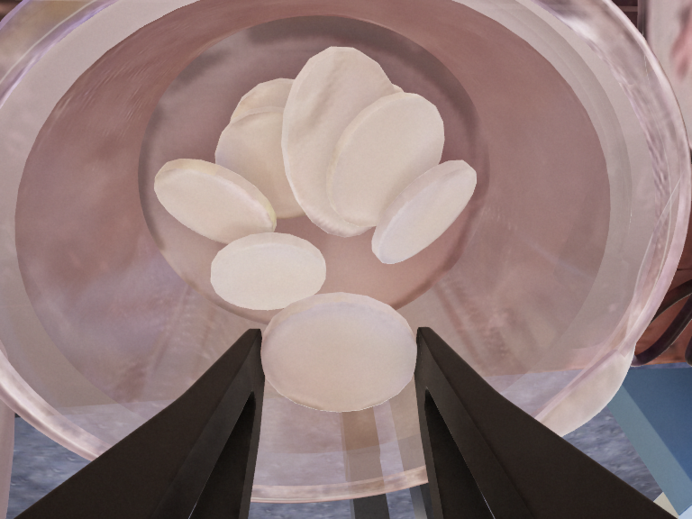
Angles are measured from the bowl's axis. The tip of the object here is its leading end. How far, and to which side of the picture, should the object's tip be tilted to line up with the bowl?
3° to the left
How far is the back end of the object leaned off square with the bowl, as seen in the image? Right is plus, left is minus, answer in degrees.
-3°
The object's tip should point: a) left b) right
a
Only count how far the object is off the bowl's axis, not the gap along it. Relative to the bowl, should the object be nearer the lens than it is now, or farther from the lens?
Nearer
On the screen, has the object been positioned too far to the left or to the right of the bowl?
It has been positioned too far to the right.
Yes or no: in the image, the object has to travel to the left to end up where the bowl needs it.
Yes
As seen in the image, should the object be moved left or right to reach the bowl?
Left
